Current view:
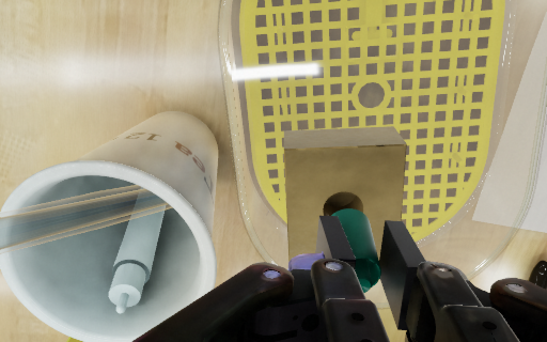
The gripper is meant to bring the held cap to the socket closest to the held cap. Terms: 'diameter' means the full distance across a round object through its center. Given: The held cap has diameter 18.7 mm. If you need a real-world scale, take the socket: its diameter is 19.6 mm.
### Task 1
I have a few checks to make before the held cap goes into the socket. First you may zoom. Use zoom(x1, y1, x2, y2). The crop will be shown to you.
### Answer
zoom(250, 110, 450, 310)
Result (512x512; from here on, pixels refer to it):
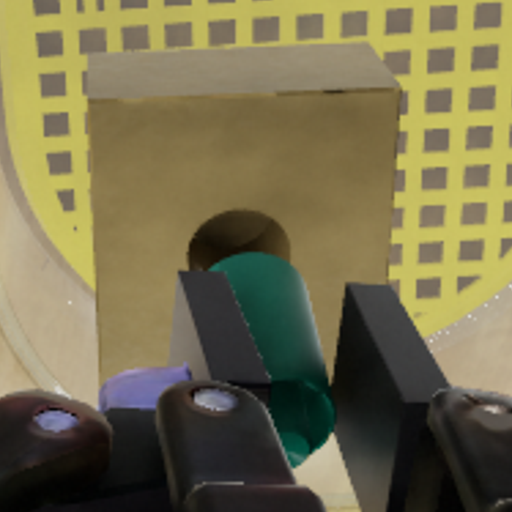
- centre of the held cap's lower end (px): [250, 300]
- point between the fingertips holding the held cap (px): [272, 343]
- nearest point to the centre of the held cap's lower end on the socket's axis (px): [259, 336]
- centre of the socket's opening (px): [239, 255]
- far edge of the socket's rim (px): [250, 299]
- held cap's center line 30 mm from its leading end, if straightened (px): [277, 409]
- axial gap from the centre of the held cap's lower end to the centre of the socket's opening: 28.4 mm
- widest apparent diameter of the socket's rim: 104 px
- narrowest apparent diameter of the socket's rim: 90 px
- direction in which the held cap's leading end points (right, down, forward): [0.02, -0.46, 0.89]

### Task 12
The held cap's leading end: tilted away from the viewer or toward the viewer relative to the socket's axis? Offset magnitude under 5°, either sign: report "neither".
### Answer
neither

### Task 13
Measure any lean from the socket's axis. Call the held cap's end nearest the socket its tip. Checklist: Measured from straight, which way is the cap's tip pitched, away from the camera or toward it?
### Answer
The tip is pitched 4° toward the camera.

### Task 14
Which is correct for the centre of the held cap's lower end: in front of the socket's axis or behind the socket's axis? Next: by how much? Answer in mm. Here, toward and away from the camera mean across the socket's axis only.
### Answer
in front, 7.3 mm

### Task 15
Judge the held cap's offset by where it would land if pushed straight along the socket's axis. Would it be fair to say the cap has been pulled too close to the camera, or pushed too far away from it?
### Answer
pulled
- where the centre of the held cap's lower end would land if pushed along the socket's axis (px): [230, 222]
